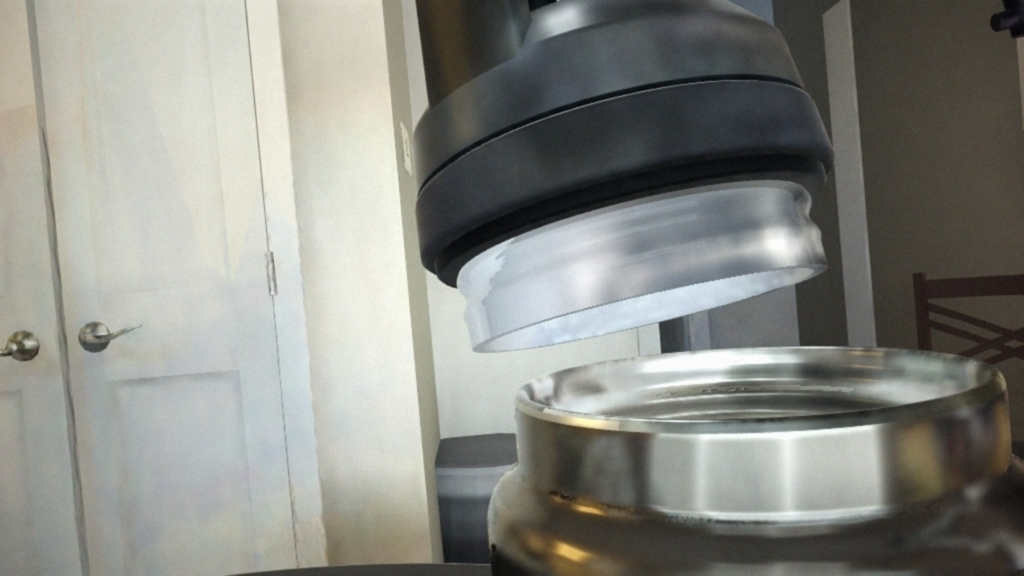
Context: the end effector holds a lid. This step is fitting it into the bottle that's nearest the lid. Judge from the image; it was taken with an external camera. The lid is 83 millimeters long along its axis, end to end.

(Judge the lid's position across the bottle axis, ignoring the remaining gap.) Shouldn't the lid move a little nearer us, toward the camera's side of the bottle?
Yes
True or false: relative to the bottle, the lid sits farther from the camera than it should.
True
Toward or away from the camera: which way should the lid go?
Toward the camera
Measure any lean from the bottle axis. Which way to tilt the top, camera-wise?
Toward the camera.
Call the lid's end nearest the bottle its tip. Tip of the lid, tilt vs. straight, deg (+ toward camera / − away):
8°
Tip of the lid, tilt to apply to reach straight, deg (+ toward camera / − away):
-8°
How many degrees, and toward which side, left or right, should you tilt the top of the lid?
10 degrees, right
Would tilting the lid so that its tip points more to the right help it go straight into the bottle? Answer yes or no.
no
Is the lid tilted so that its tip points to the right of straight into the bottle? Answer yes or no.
yes
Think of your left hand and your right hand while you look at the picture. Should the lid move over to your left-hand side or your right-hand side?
It should move over to the right-hand side.
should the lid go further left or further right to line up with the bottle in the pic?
further right
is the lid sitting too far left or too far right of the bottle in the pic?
too far left
